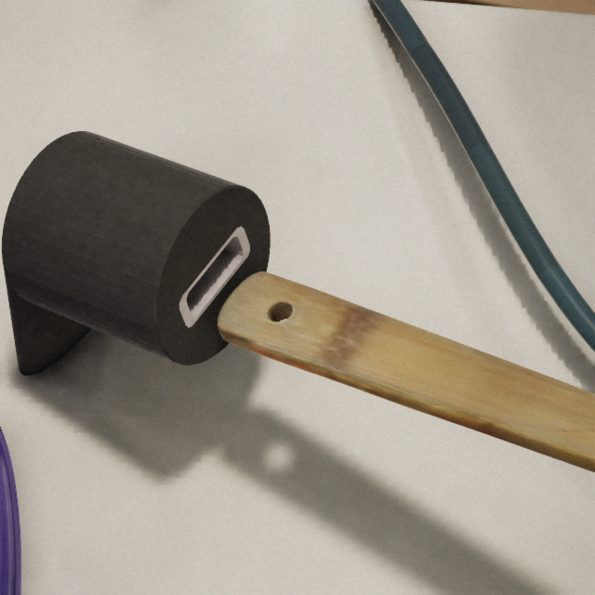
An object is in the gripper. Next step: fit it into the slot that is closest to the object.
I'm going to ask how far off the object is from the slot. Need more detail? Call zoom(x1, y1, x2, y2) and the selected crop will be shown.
zoom(160, 100, 530, 470)
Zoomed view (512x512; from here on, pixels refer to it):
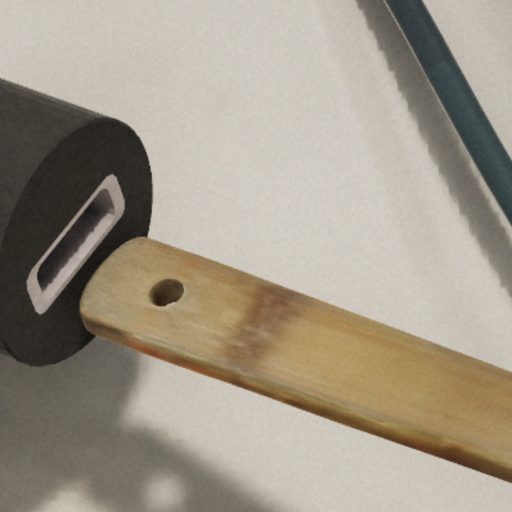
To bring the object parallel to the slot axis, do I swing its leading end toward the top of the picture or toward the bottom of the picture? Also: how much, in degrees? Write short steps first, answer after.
Leading end at (99, 278)
50 mm back along its center line: (288, 348)
If it were straight, that would be at (288, 352)
The difference has a component of 3.5 px toward the top of the picture
At about 4.77 px/mm, that's 3.5 / 4.77 = 0.7 mm
Its tail end leans asin(0.7 / 50) = 1° that way, so its leading end points toward the bottom of the picture
Answer: Up, 1 degree
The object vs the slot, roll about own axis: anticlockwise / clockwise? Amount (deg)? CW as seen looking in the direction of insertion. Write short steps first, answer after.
Across its leading end, its midline runs from (77, 306) to (121, 250)
Matched to the slot, that would run from (77, 306) to (121, 250)
So it's rolled about 0°
Answer: 0 degrees
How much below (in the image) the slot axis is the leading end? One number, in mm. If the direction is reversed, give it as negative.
5.2
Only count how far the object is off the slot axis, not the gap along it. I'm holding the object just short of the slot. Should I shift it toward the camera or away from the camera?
I should shift it toward the camera.
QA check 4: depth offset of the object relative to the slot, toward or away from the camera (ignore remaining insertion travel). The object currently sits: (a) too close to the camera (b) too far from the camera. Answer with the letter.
b
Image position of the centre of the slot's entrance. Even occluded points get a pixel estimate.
(76, 243)
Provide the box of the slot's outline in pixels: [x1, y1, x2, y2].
[34, 183, 117, 304]
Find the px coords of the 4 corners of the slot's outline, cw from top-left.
(106, 183), (117, 215), (46, 304), (34, 272)
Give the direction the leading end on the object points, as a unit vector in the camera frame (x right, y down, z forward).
[-0.81, -0.29, 0.51]
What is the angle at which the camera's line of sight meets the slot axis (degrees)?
58 degrees
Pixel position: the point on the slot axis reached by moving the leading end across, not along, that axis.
(88, 248)
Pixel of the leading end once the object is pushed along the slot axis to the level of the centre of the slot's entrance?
(87, 273)
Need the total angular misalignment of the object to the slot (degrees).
1 degree
